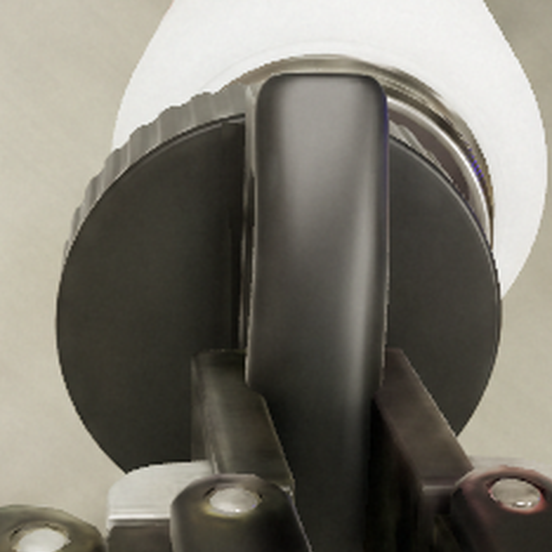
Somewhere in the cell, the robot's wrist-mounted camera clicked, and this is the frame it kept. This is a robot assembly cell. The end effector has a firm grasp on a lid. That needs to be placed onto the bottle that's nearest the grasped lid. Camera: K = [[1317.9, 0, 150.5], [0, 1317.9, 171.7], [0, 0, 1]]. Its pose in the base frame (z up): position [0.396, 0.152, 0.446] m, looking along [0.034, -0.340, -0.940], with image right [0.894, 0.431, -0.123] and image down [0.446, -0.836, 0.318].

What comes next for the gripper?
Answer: Swing the lid's rear end 7.4° to the left and 3.2° away from the viewer, pivoting on its leading end. Move the lid 9.6 mm to the right. Then push it straight on.

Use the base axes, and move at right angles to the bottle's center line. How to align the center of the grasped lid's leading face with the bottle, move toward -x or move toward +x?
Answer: +x

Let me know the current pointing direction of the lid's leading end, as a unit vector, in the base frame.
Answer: [-0.09, -0.11, -0.99]

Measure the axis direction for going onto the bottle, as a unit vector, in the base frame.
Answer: [0.00, 0.00, -1.00]

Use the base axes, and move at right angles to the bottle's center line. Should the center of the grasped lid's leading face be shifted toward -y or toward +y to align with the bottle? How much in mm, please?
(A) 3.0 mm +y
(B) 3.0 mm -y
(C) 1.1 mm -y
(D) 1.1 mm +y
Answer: A

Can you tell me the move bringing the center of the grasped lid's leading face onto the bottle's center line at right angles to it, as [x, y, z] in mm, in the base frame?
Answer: [9.2, 3.0, 0.0]

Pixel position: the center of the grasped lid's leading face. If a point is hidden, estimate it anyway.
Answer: (266, 282)

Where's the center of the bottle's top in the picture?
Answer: (324, 244)

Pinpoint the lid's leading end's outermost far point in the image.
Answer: (260, 469)

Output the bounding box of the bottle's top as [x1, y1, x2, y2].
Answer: [161, 85, 489, 389]

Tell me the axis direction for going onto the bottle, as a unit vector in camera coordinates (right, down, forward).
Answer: [0.12, -0.32, 0.94]

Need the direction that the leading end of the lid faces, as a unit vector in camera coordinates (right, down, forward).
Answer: [-0.01, -0.27, 0.96]

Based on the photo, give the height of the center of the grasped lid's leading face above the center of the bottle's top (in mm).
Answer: 21.8

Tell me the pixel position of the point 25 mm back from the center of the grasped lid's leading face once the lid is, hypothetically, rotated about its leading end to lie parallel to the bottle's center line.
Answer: (260, 349)

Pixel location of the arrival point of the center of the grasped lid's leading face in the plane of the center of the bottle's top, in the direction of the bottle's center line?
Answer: (271, 235)
